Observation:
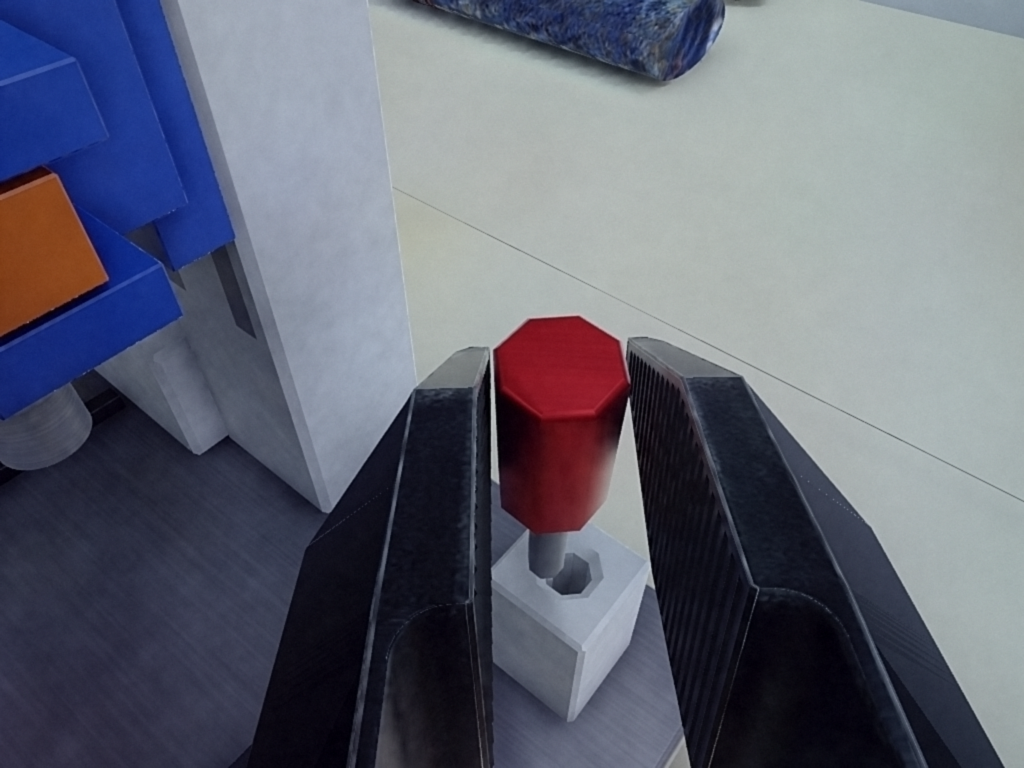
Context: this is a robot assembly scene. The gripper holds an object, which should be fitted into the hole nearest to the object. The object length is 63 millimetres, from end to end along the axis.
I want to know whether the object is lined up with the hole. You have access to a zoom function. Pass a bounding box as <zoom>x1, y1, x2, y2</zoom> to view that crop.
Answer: <zoom>410, 440, 710, 740</zoom>
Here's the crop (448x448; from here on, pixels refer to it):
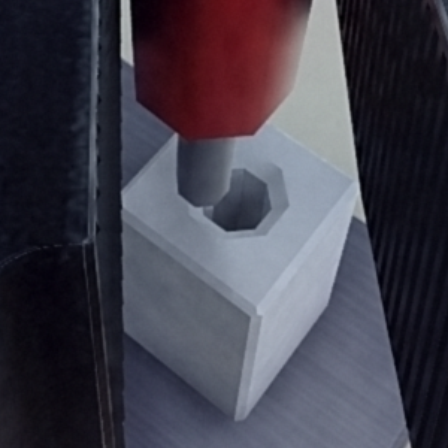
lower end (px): x=201, y=197
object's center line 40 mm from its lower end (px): x=213, y=35
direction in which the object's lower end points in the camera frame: [0.01, 0.58, 0.81]
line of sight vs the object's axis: 21 degrees
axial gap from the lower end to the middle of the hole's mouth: 8 mm
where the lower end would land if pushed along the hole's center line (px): x=199, y=228
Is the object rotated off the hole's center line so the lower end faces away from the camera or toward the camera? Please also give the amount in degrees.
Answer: away, 8 degrees
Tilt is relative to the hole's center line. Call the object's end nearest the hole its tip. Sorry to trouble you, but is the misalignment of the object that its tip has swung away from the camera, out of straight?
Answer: Yes
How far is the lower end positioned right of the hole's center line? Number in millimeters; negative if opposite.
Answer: -4
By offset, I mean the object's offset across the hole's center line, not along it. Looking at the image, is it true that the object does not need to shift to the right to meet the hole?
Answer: No
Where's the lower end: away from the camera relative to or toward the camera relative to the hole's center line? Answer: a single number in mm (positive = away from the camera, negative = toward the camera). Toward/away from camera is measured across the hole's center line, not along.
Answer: -6
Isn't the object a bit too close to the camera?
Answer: Yes
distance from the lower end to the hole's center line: 7 mm
